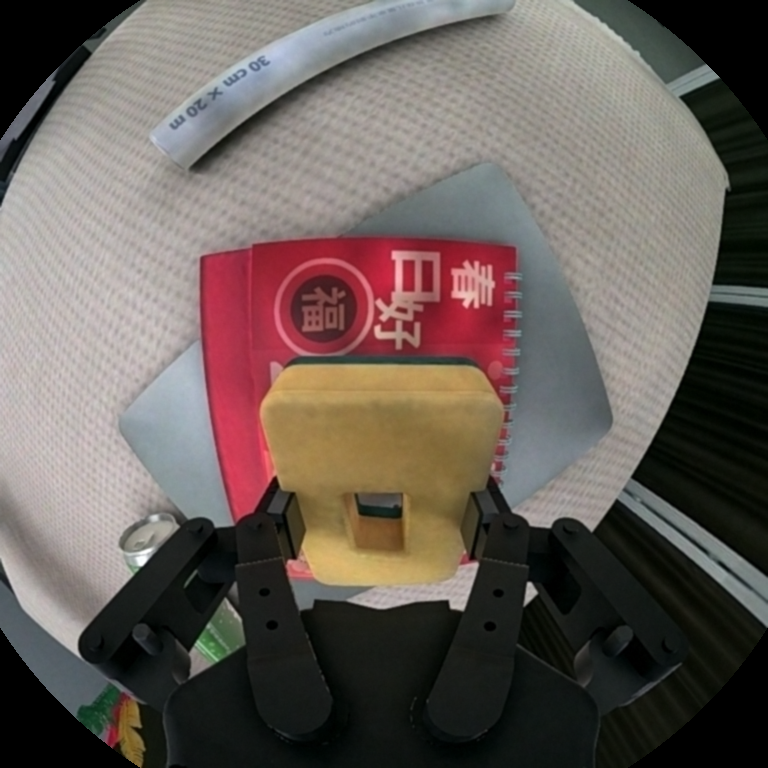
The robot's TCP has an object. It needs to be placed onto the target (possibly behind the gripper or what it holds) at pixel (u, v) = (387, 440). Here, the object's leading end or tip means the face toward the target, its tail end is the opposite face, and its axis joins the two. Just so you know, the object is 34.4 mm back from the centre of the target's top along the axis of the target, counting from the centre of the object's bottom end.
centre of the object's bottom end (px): [382, 475]
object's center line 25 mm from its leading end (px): [381, 520]
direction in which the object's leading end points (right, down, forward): [0.00, -0.46, 0.89]
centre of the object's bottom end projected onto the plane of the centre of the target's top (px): [376, 444]
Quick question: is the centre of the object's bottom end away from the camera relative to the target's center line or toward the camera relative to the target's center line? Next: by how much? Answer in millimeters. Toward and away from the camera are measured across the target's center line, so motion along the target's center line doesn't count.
away, 0.9 mm
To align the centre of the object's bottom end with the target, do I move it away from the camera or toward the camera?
toward
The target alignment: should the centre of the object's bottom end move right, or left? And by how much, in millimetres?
right, 6.3 mm
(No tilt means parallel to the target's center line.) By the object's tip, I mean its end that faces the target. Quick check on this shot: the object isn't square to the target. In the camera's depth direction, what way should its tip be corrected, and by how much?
Away from the camera, 14°
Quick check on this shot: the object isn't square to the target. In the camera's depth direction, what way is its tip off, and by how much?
Toward the camera, 14°
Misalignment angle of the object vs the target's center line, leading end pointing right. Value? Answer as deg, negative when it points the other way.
+9
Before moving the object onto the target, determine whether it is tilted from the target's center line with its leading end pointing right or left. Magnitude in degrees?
right, 9 degrees
